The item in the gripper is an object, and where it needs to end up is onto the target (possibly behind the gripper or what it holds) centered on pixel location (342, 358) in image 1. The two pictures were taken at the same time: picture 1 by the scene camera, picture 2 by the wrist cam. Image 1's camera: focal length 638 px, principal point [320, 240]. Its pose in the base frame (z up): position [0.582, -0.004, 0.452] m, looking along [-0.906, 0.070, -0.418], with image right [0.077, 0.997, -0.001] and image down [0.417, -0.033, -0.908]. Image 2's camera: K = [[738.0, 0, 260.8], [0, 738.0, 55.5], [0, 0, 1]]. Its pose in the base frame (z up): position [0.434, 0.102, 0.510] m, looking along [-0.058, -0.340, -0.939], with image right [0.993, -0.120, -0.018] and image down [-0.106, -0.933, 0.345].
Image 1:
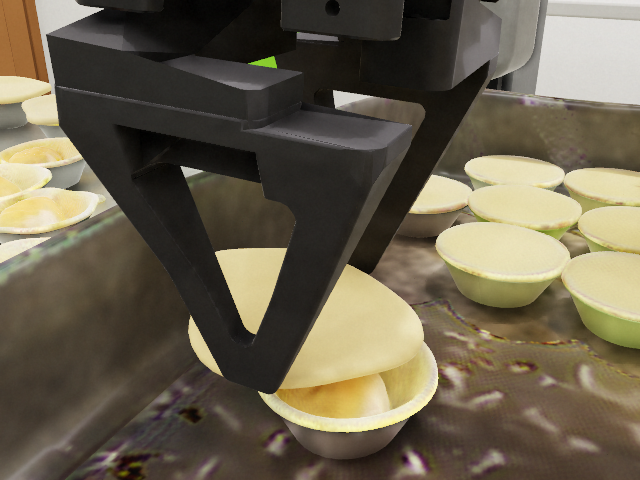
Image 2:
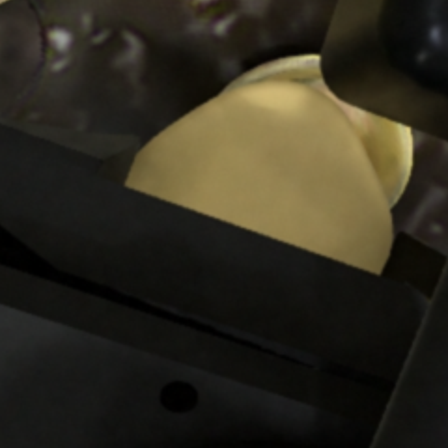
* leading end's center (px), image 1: [304, 323]
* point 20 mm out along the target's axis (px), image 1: [344, 297]
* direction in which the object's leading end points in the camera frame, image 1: [-0.05, 0.90, 0.43]
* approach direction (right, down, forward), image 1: [0.00, 0.91, 0.42]
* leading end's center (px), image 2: [261, 209]
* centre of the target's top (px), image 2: [305, 159]
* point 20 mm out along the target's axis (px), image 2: [308, 201]
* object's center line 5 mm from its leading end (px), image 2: [261, 219]
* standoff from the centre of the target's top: 0.005 m
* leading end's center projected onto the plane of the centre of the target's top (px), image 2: [261, 199]
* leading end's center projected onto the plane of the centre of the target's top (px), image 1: [304, 336]
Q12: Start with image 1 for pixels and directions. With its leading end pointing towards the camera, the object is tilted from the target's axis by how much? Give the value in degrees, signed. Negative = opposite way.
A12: -0.7
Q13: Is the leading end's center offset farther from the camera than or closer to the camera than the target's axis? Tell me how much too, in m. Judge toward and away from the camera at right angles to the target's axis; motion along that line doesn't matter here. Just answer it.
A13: farther, 0.011 m
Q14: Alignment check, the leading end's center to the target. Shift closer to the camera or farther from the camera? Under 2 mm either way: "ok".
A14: closer
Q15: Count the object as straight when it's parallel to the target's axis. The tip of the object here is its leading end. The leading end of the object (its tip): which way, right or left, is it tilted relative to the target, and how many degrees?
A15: Left, 3.1°
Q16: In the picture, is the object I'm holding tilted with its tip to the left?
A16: Yes
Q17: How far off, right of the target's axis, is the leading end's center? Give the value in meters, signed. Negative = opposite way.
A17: -0.011
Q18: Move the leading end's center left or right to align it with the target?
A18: right
